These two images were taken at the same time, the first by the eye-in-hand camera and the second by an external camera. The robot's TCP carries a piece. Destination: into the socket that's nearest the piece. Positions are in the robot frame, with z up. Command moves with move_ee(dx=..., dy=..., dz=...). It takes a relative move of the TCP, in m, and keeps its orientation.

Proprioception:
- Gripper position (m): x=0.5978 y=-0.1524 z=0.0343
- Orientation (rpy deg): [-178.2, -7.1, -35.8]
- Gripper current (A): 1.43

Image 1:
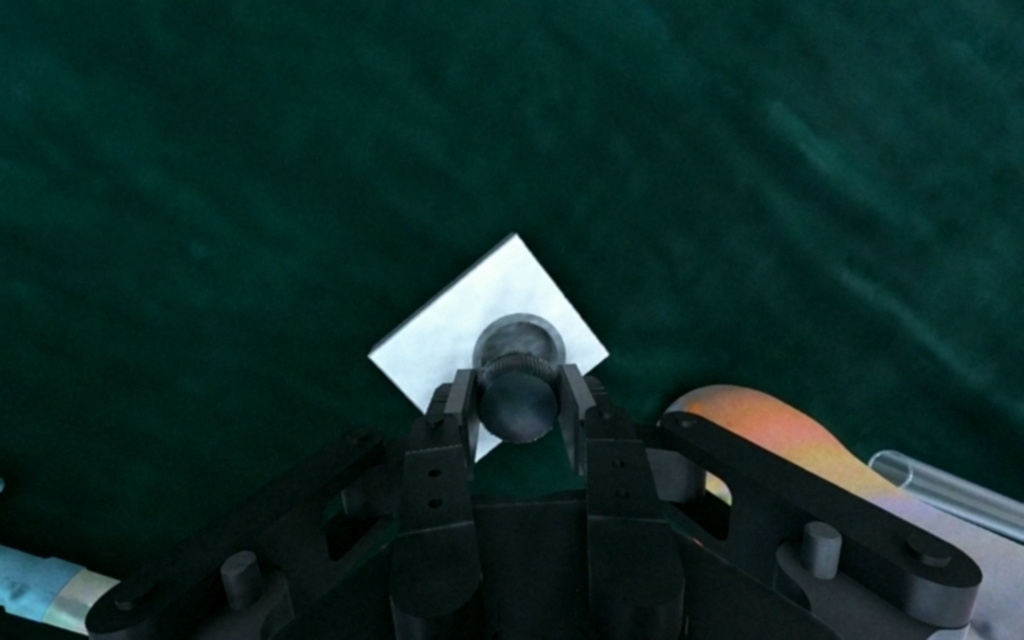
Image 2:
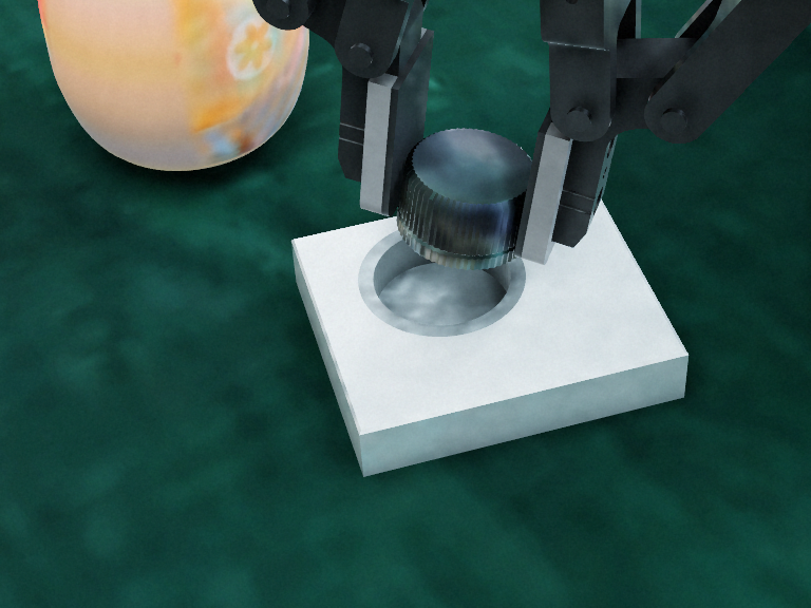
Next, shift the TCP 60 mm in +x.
move_ee(dx=0.0600, dy=0.0000, dz=0.0000)
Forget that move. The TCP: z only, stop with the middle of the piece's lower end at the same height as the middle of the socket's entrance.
move_ee(dx=0.0000, dy=0.0000, dz=-0.0098)
